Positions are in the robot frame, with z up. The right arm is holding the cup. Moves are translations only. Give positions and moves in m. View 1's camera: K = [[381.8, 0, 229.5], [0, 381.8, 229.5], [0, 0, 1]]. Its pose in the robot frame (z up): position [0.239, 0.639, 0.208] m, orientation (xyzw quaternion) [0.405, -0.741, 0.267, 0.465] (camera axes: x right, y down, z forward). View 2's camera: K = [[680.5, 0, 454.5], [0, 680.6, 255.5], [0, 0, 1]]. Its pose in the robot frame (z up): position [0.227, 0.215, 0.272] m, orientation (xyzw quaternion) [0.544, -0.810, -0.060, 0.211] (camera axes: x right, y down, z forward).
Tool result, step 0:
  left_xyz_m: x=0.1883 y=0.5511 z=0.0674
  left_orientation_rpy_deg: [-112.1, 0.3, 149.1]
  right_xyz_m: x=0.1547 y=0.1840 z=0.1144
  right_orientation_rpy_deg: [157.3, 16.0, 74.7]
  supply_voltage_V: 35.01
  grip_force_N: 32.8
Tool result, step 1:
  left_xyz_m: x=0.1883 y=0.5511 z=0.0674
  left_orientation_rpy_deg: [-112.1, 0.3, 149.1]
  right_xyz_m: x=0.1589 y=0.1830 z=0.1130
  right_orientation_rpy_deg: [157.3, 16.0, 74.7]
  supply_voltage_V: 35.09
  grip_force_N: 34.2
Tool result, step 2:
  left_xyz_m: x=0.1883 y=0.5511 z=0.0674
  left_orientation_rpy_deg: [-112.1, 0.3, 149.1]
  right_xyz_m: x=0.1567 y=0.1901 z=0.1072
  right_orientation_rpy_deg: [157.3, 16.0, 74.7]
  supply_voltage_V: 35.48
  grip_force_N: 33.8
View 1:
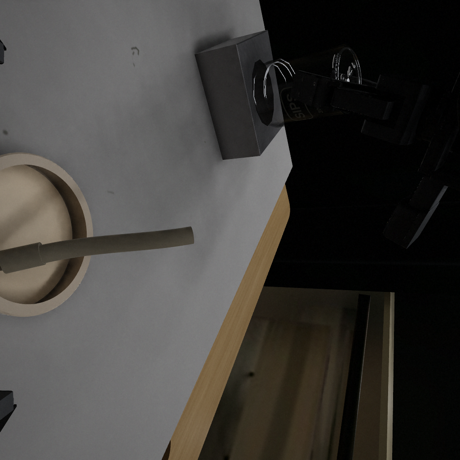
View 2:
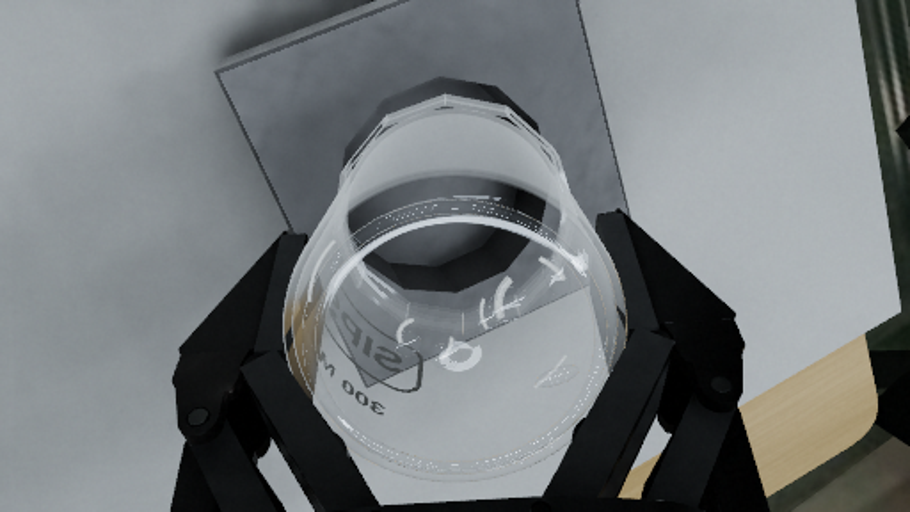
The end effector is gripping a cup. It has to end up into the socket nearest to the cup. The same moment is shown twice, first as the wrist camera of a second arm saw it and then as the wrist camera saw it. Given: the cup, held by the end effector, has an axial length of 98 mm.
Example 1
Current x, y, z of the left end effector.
x=0.1883 y=0.5511 z=0.0674
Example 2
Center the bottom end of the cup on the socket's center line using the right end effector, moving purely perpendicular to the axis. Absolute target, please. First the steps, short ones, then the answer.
Now at x=0.1567 y=0.1901 z=0.1072
Move by x=0.0034 y=-0.0023 z=0.0000
x: 0.1567 + 0.0034 = 0.1601
y: 0.1901 - 0.0023 = 0.1878
z: 0.1072 + 0.0000 = 0.1072
=> x=0.1601 y=0.1878 z=0.1072
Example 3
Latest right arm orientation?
[157.3, 16.0, 74.7]
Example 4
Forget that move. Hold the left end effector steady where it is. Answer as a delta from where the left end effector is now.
x=0.0000 y=0.0000 z=0.0000
